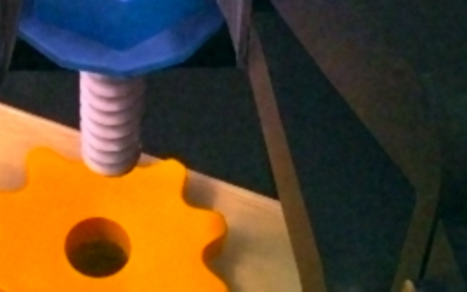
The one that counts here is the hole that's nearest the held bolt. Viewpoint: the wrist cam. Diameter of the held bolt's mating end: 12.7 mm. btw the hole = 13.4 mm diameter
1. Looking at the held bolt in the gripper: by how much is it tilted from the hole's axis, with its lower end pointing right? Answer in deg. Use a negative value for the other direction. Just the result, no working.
1

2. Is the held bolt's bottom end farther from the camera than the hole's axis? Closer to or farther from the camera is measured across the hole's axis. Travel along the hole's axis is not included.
yes
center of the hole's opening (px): (98, 246)
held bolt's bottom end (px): (111, 152)
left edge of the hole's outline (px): (64, 244)
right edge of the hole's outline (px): (131, 248)
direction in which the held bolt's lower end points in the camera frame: [0.01, 0.64, 0.77]
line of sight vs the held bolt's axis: 32°
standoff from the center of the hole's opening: 3.05 cm
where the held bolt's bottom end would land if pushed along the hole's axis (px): (107, 232)
